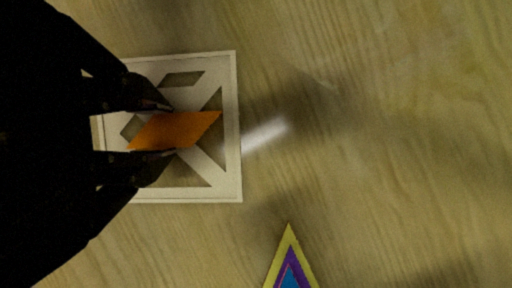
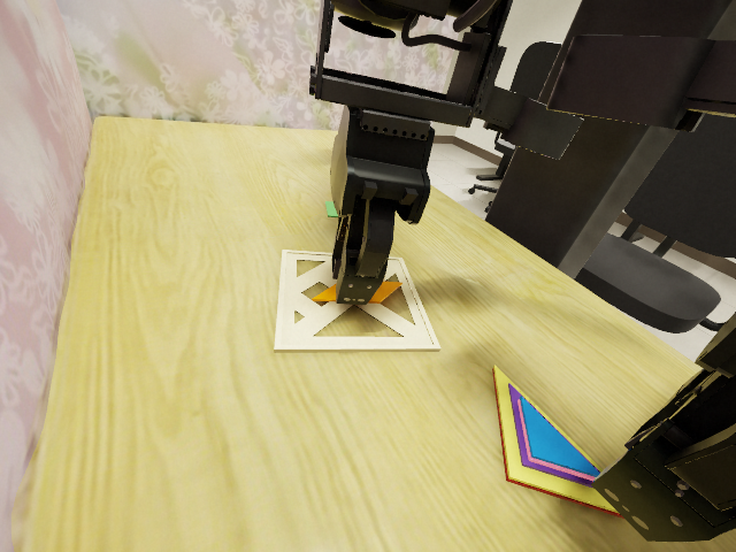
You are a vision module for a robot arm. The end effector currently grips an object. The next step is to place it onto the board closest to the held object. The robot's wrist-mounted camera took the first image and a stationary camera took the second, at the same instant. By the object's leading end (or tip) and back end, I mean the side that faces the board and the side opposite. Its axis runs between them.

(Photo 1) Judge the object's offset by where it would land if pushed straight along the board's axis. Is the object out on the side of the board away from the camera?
No

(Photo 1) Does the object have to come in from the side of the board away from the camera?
No
